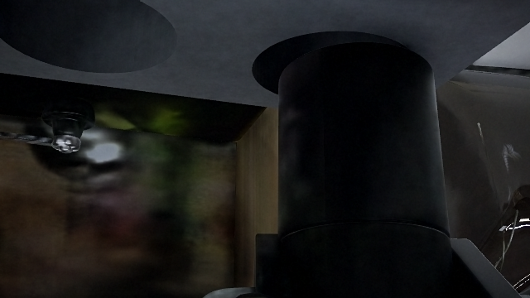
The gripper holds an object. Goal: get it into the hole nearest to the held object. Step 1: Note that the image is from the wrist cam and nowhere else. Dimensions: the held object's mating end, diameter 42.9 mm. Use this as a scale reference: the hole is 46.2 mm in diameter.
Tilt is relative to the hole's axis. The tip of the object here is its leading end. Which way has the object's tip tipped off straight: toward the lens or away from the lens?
Away from the lens, by 4°.
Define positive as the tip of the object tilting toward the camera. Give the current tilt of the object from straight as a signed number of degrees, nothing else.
-4
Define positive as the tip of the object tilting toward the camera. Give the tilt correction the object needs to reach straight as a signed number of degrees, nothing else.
4
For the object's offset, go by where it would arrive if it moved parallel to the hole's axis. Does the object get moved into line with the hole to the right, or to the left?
left
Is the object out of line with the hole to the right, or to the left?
right
